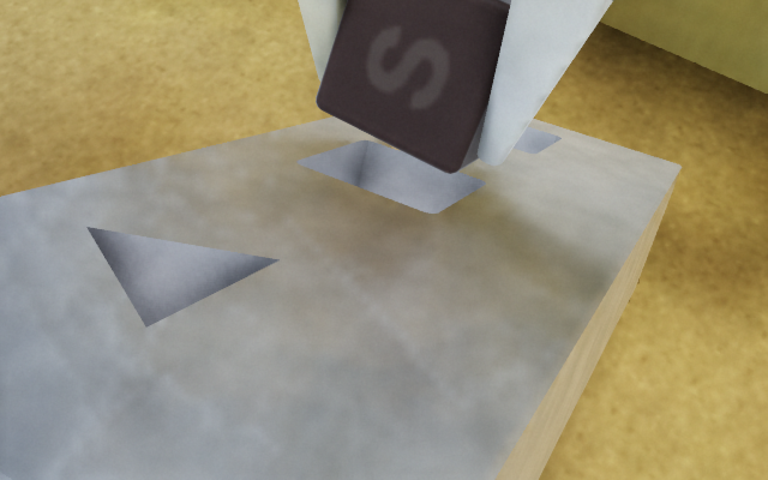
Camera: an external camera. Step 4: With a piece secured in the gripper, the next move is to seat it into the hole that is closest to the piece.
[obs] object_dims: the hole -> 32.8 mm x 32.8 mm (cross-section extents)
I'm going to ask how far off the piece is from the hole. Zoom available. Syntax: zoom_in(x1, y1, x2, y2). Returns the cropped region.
zoom_in(260, 0, 610, 350)
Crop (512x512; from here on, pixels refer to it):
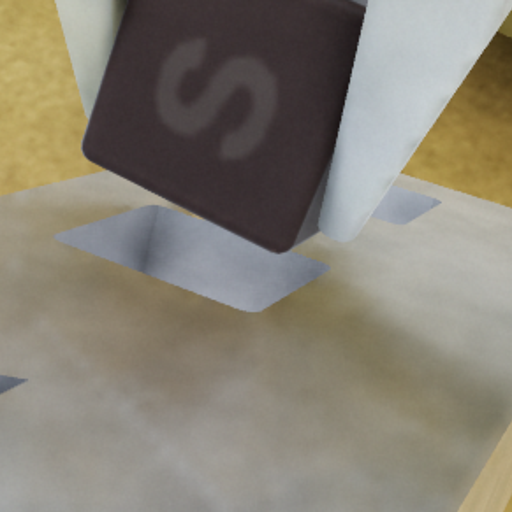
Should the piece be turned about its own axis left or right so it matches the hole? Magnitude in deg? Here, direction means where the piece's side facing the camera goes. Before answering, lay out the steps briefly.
Across its leading end, its midline runs from (125, 143) to (318, 238)
Matched to the hole, that would run from (128, 143) to (316, 239)
So it's rolled about 3° right
=> left, 3 degrees
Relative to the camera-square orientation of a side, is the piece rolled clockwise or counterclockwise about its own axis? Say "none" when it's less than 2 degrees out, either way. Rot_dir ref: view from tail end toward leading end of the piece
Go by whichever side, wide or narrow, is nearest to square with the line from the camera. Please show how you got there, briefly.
Across its leading end, its midline runs from (125, 143) to (318, 238)
Square to the camera, that would run from (115, 149) to (323, 230)
So it's rolled about 17° clockwise
=> clockwise
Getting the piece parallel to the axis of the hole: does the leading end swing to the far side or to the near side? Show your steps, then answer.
If it were straight, the piece would be seen about 76° from end-on
It's seen about 73° from end-on
Its tail end leans 76 - 73 = 3° to the near side, so its leading end points to the far side
=> near side
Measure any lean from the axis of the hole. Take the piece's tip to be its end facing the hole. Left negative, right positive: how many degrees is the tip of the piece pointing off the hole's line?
-8°
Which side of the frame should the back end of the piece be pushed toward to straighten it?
Left
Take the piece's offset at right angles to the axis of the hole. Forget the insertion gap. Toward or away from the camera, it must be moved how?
Away from the camera
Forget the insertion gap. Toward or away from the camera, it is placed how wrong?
Too much toward the camera
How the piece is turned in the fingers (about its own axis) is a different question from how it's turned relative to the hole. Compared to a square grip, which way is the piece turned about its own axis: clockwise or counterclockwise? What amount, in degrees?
0 degrees
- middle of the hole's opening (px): (198, 252)
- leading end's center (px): (219, 190)
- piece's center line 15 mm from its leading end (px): (258, 89)
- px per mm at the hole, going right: 6.7
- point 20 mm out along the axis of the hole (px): (228, 121)
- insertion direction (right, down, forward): [-0.21, 0.90, 0.38]
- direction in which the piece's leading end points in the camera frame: [-0.33, 0.84, 0.42]
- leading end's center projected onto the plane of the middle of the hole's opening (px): (202, 265)
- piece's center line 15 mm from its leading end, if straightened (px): (244, 84)
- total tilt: 8 degrees
